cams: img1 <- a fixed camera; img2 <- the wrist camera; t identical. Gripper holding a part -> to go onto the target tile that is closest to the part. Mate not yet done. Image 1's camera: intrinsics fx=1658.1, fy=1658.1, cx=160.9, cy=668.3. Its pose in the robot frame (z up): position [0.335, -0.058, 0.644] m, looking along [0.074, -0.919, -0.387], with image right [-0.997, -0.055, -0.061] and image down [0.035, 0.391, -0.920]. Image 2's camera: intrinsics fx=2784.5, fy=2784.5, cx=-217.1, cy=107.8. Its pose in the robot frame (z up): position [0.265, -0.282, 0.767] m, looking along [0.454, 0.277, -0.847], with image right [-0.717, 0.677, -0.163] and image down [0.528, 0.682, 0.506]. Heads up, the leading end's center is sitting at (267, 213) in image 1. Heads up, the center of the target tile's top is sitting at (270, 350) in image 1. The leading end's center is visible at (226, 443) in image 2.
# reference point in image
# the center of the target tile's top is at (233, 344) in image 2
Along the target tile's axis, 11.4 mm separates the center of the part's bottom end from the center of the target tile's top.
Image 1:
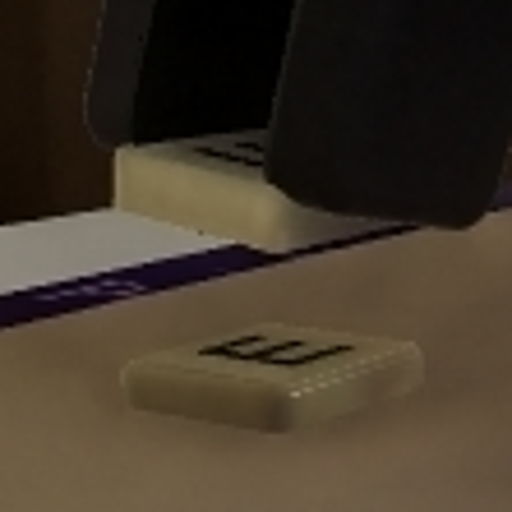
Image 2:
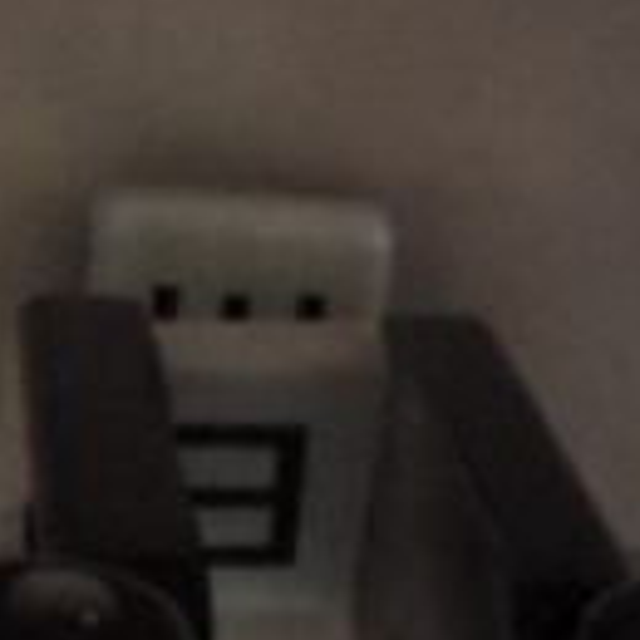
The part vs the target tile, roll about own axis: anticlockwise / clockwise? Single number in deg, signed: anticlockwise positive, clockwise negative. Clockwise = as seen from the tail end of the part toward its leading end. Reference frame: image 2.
0

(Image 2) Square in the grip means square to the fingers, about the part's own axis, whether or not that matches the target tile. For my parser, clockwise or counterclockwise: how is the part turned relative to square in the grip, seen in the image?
counterclockwise

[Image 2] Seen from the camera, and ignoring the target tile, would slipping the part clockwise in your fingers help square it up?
Yes

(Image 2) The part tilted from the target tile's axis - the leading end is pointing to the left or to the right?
left

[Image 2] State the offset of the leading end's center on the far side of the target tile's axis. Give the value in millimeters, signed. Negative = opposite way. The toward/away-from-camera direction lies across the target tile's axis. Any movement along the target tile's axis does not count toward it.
-0.4

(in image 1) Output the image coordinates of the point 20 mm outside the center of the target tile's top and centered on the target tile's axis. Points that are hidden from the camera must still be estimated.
(261, 105)

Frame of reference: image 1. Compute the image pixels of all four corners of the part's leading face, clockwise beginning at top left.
(104, 207), (261, 176), (431, 218), (275, 256)

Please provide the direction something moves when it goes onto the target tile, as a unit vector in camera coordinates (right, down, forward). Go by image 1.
[0.06, 0.92, 0.39]

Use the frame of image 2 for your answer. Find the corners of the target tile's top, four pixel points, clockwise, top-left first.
(92, 211), (395, 232), (368, 472), (81, 448)

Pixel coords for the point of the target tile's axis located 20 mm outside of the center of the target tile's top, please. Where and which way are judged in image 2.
(224, 535)

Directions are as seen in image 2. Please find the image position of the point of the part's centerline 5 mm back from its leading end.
(236, 494)

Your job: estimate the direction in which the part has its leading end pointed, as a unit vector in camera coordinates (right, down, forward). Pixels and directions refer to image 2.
[0.02, -0.52, 0.86]

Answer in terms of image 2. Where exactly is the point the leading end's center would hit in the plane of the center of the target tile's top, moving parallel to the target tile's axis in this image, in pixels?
(231, 339)

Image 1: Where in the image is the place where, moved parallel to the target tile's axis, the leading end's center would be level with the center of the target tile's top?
(272, 349)
